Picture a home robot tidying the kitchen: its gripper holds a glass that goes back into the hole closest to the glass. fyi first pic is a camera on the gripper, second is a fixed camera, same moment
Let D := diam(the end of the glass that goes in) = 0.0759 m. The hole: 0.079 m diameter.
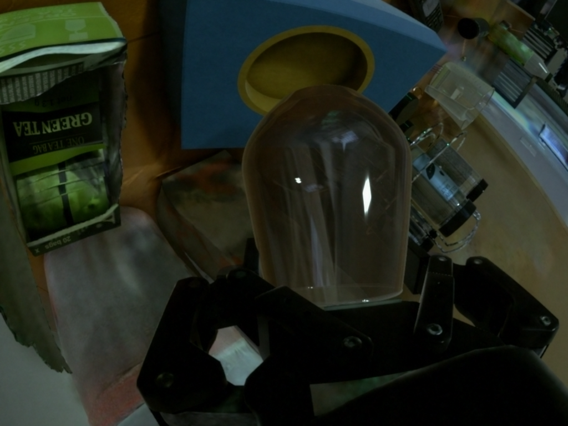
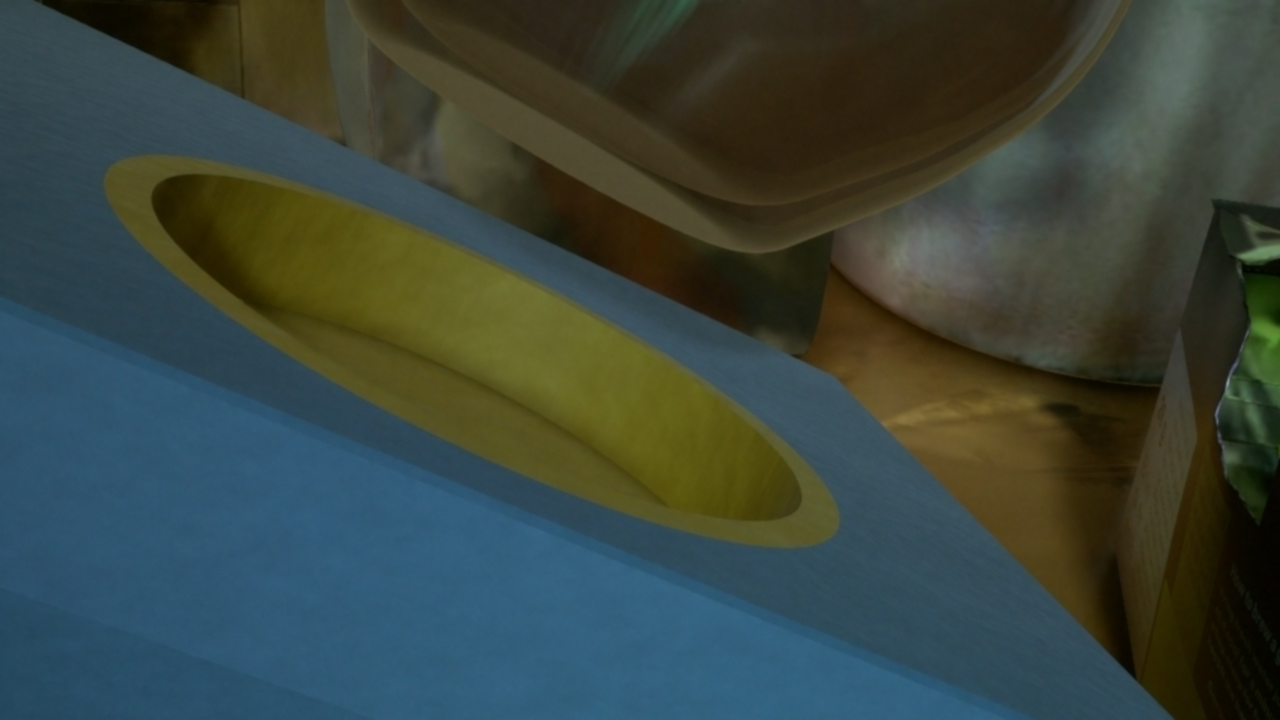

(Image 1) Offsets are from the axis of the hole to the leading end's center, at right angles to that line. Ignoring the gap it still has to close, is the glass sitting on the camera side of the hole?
No

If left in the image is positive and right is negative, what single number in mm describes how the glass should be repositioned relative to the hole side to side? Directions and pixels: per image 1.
+3.2 mm

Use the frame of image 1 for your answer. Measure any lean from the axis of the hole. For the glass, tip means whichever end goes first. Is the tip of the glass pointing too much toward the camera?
Yes

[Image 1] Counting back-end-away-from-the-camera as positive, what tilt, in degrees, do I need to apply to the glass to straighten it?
-5.4 degrees

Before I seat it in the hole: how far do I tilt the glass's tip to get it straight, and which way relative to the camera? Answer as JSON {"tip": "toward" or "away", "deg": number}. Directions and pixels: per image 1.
{"tip": "away", "deg": 5.4}

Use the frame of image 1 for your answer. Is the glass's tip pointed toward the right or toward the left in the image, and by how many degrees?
Toward the right, 9.1°

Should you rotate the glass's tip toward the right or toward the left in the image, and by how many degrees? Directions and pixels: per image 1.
Toward the left, 9.1°

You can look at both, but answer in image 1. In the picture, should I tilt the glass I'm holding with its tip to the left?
Yes
